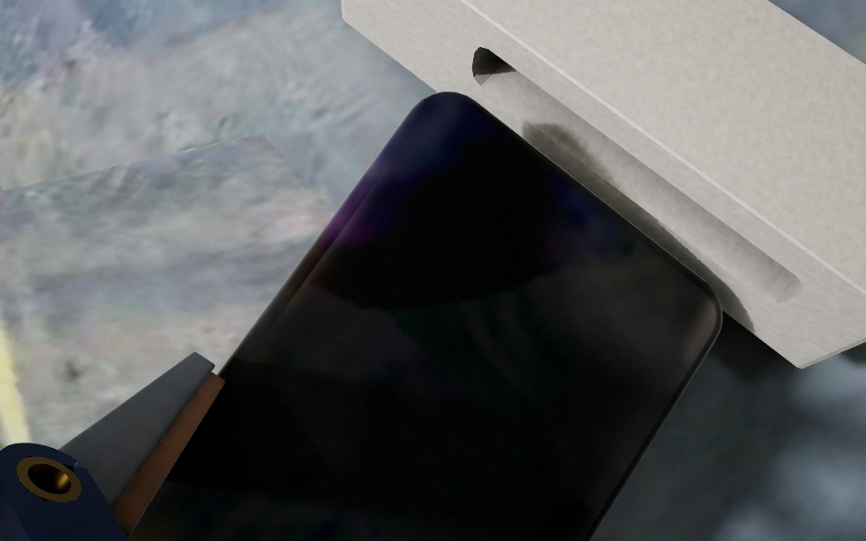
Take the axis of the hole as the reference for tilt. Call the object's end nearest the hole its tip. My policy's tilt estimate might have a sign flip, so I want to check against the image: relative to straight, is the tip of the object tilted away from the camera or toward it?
The tip is tilted toward the camera.
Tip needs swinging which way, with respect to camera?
Away from the camera.
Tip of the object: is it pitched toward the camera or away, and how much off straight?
Toward, 11°
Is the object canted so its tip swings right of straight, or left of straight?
Left
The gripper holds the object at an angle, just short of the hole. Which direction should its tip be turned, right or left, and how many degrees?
Right, 7 degrees
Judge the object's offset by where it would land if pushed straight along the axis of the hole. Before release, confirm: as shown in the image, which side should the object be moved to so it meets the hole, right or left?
Right
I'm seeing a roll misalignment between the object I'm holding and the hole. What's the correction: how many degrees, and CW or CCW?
19° CCW
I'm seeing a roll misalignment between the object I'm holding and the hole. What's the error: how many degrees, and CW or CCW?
19° CW
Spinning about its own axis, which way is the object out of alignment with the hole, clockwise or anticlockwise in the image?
It's out clockwise.
